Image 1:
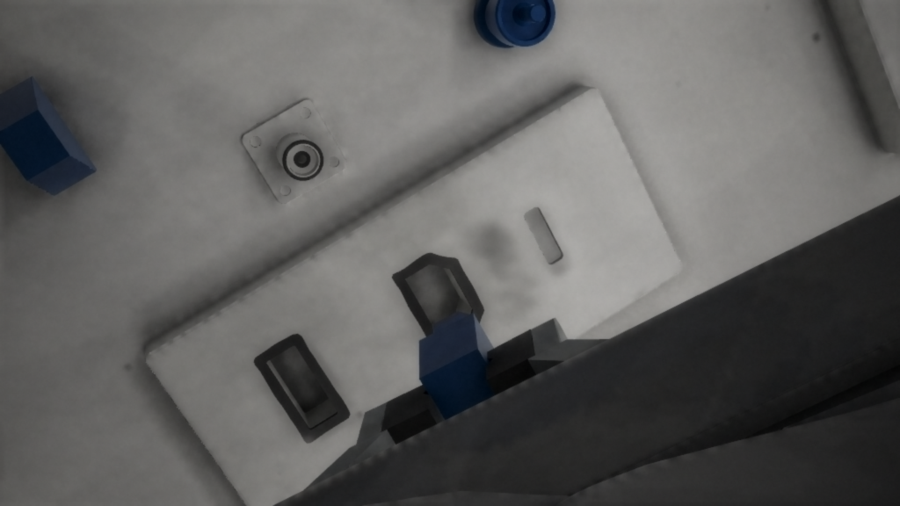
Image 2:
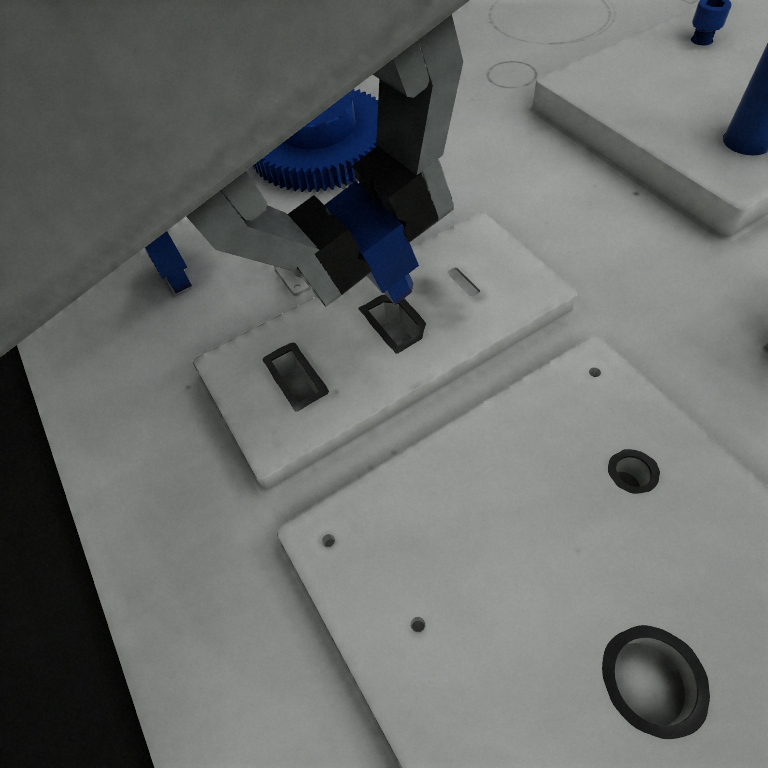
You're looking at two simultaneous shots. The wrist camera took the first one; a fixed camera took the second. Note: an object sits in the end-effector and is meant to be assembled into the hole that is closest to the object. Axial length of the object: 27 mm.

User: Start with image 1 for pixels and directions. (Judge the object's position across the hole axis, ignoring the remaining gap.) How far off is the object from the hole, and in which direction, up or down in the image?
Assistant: 3.9 mm down
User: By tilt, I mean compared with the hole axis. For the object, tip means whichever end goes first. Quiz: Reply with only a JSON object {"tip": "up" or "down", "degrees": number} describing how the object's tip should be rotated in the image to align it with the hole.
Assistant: {"tip": "down", "degrees": 6}
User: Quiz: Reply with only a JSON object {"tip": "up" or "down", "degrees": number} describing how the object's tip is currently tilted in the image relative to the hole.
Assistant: {"tip": "up", "degrees": 6}
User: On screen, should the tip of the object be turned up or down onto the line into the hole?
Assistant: down
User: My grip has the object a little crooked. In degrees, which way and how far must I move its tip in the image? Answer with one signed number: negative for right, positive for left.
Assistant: 13°
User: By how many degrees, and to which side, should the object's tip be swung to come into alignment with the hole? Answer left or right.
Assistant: 13 degrees, left
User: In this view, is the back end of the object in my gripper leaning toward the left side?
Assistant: Yes
